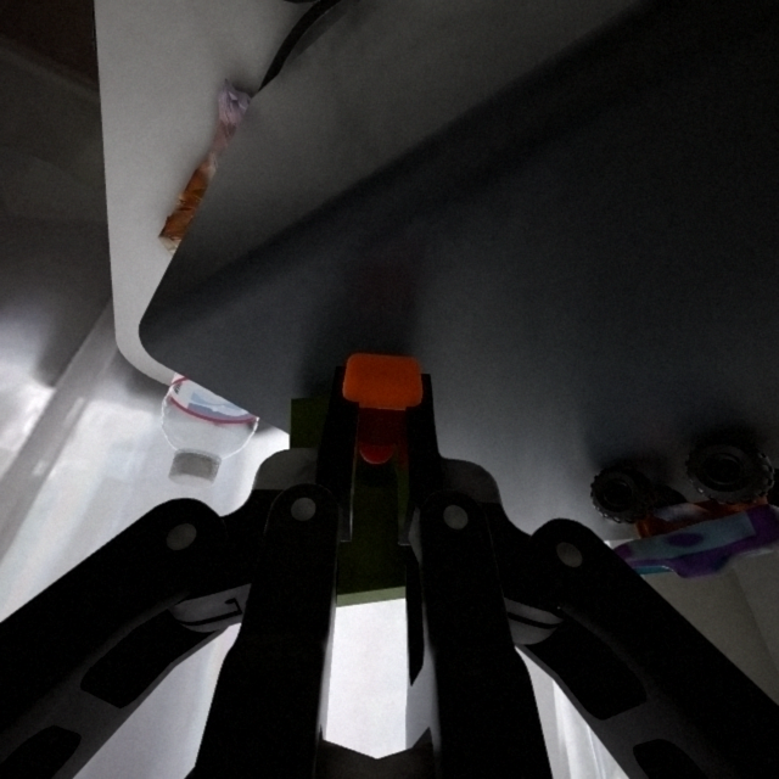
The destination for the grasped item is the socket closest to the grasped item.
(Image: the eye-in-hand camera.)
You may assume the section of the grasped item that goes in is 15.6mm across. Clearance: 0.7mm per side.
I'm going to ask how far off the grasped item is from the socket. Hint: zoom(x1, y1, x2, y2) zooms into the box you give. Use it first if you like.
zoom(220, 320, 470, 570)
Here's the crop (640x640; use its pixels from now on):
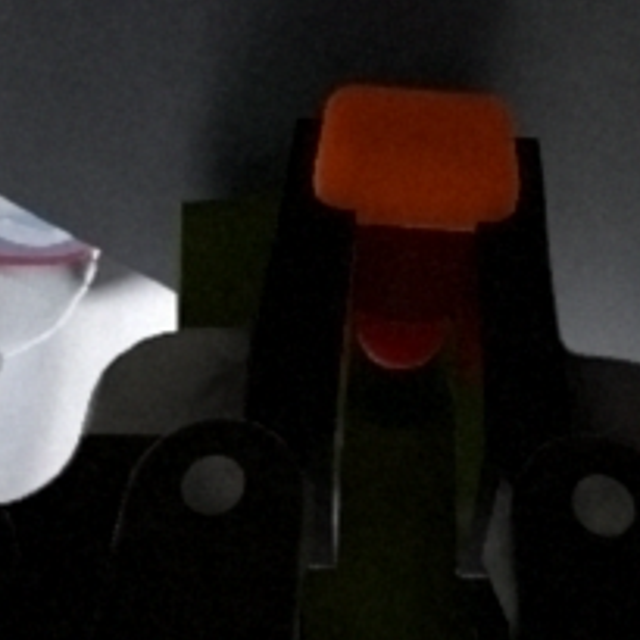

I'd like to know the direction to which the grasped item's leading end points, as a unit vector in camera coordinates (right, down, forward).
[-0.09, 0.82, 0.57]

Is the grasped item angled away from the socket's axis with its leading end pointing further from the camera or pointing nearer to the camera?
Nearer

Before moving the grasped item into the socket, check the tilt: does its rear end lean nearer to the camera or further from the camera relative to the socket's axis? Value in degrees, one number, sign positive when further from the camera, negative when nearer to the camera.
22

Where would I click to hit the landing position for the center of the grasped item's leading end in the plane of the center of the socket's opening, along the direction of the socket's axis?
[395, 382]

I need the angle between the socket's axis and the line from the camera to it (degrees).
23 deg

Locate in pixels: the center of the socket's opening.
[399, 360]

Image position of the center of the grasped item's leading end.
[398, 355]

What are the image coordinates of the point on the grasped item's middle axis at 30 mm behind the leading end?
[420, 131]

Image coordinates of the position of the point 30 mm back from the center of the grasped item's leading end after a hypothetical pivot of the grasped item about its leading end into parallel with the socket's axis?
[413, 219]
